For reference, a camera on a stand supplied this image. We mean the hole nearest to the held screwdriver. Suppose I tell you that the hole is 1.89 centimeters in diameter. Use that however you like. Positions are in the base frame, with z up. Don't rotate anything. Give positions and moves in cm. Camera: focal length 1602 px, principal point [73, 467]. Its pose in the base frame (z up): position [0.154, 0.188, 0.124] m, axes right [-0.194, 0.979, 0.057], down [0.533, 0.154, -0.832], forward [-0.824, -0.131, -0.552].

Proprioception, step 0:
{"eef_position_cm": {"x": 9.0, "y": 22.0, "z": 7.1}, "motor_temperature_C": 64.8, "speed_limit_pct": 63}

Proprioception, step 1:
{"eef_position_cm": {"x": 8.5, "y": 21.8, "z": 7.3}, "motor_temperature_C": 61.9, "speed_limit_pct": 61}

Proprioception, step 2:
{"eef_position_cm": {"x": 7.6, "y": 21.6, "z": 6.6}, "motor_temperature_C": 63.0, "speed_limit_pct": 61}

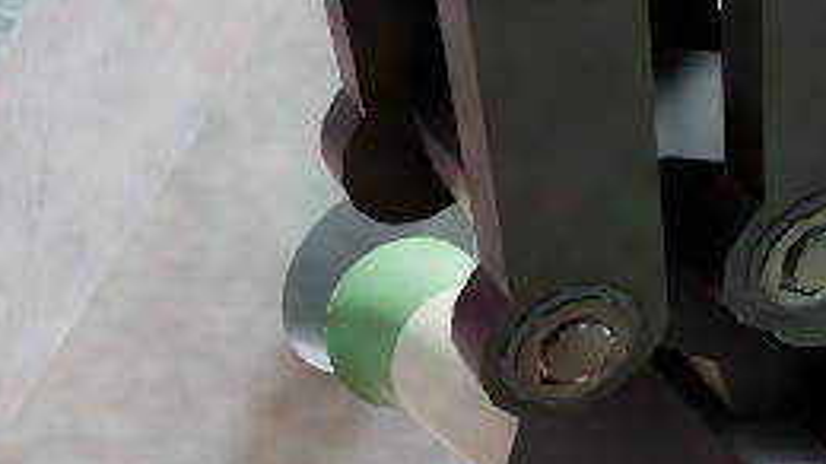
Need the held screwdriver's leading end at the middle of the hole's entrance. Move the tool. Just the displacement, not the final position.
{"x": -0.4, "y": -0.2, "z": 0.2}
